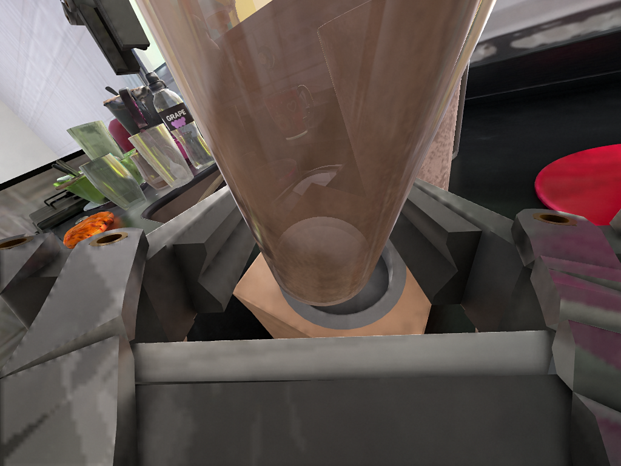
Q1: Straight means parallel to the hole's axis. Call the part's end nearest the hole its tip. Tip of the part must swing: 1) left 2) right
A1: 2
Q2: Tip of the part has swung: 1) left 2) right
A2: 1
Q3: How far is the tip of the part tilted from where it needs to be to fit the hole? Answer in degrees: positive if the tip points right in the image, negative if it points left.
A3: -4°
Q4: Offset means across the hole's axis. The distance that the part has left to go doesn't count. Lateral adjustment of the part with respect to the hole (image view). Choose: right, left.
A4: Right
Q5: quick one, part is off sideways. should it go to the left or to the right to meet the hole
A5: to the right
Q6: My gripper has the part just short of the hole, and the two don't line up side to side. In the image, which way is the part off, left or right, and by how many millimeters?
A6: Left, 9 mm
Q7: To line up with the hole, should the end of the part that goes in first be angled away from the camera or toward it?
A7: away
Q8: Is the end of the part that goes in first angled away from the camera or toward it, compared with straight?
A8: toward
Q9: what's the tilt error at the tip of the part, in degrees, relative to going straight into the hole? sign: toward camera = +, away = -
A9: +4°
